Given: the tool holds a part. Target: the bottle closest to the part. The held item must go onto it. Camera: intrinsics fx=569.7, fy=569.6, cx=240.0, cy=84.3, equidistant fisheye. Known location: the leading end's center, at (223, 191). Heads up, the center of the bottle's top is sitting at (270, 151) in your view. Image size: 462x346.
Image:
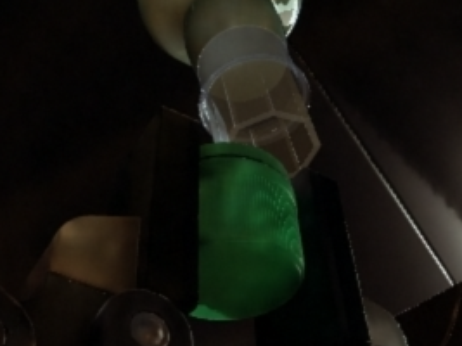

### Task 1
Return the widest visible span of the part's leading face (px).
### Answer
134 px
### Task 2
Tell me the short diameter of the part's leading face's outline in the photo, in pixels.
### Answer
91 px
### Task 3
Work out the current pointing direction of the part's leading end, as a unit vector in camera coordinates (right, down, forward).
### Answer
[-0.06, -0.59, 0.81]
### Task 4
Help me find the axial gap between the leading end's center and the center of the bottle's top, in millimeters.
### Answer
7.3 mm
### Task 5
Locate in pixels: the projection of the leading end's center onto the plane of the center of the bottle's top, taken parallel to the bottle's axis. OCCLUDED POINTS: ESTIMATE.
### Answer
(217, 164)
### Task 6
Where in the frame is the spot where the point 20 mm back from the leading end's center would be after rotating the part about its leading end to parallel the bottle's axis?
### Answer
(242, 278)
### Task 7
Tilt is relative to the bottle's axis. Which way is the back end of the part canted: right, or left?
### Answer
It's canted left.
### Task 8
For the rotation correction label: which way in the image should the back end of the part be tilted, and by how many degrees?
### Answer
Right, 6.5°
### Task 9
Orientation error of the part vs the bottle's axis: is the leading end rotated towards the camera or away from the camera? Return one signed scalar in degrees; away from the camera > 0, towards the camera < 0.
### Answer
1.5
